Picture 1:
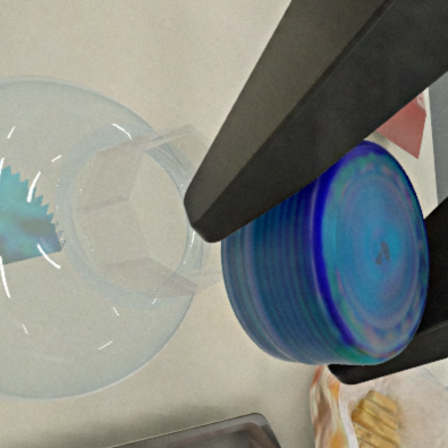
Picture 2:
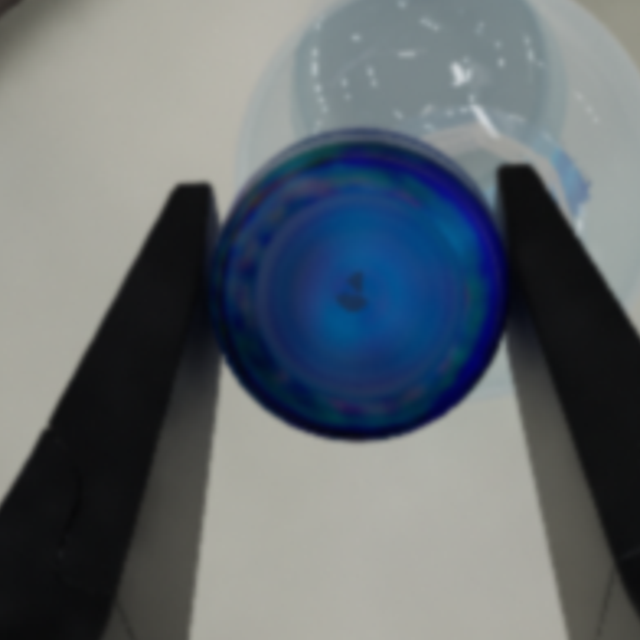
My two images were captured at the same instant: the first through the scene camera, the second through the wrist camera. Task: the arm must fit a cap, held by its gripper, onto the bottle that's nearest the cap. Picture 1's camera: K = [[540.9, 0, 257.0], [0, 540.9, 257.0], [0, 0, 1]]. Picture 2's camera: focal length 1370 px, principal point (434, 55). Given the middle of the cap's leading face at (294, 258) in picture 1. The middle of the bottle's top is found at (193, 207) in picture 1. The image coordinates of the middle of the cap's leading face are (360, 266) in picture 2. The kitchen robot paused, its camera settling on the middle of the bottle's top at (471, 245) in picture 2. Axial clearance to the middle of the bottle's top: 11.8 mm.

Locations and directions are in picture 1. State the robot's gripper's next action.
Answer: Tilt the cap's back end 3° further from the camera, pivoting on its leading end. Shift the cap 11.0 mm toward the top of the picture and 7.9 mm nearer to the camera. Then guide it straight on.
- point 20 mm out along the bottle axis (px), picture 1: (293, 181)
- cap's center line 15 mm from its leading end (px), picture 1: (377, 249)
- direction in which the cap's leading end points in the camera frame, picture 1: [-0.72, 0.08, 0.69]
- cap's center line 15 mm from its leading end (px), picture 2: (360, 294)
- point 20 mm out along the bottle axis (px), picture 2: (483, 290)
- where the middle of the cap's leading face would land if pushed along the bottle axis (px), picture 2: (361, 241)
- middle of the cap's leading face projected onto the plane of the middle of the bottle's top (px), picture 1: (239, 266)

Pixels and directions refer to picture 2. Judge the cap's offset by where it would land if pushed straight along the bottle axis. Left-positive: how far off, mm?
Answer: 13.5 mm

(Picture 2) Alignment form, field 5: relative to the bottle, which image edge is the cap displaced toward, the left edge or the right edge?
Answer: Left edge
